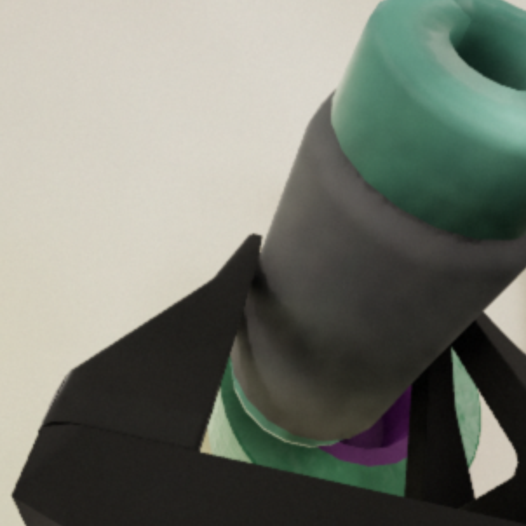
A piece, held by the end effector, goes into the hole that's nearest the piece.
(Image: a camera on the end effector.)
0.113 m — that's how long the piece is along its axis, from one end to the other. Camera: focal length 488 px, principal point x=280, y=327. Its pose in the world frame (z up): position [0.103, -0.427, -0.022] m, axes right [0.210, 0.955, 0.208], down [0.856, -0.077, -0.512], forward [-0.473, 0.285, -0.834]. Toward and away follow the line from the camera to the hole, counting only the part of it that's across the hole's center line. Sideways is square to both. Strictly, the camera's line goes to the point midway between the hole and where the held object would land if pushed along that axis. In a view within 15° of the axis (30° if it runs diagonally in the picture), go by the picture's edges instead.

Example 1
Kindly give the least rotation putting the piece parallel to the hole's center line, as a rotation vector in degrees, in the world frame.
[0, -1, 0]
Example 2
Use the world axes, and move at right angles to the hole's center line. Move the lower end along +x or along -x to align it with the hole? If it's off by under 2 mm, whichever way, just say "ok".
-x
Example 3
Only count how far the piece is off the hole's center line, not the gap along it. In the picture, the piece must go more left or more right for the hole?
More right
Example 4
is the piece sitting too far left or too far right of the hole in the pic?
too far left
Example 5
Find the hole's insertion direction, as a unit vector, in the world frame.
[0.00, 0.00, -1.00]
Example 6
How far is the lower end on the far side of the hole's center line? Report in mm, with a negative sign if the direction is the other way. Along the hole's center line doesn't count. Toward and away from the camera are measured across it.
-20
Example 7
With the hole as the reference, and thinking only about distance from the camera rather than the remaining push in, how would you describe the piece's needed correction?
Further from the camera
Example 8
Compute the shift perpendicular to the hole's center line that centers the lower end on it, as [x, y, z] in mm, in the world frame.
[-2.5, 25.7, 0.0]
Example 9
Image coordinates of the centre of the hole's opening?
x=355, y=378
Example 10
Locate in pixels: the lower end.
x=302, y=375
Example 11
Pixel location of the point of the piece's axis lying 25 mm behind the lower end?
x=324, y=339
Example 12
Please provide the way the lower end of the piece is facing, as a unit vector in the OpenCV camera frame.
[-0.21, 0.49, 0.84]
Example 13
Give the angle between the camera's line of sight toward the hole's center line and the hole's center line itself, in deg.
33
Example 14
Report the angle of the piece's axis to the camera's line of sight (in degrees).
29
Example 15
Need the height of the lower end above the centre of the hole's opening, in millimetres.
15
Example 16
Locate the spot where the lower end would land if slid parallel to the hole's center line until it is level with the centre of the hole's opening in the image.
x=292, y=392
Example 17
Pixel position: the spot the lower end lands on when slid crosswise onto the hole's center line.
x=369, y=361
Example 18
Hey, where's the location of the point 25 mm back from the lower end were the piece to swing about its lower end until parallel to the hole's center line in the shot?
x=323, y=338
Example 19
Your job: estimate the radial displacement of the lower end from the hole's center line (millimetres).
26
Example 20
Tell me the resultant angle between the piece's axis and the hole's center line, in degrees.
1
